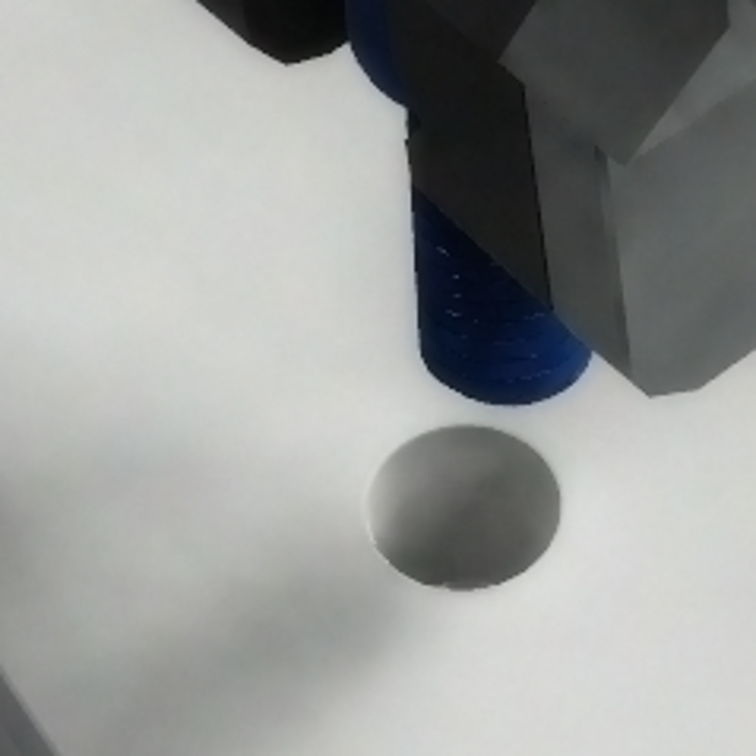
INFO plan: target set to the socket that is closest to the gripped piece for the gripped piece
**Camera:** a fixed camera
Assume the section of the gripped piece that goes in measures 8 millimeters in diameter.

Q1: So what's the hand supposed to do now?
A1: Swing the gripped piece's tail end 9° nearer to the camera, pivoting on its leading end. Shift the gripped piece 2.3 mm to the left and 1.9 mm nearer to the camera. Then push it straight in.
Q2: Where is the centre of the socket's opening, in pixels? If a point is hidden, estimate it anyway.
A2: [462, 506]
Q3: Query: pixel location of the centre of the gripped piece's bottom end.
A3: [506, 347]
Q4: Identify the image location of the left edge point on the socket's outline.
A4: [366, 510]
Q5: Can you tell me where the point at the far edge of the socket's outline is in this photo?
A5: [459, 425]
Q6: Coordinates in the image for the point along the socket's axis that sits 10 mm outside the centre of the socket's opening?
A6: [457, 388]
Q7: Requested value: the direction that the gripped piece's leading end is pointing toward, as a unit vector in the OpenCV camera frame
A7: [0.02, 0.68, 0.74]
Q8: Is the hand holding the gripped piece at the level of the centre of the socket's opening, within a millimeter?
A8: no
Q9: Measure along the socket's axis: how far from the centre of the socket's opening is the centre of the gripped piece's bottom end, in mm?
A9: 10.4 mm
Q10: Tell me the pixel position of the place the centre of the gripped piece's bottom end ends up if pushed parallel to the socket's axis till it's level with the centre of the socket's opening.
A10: [511, 470]
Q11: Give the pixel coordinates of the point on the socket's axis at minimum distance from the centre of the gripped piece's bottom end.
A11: [456, 383]
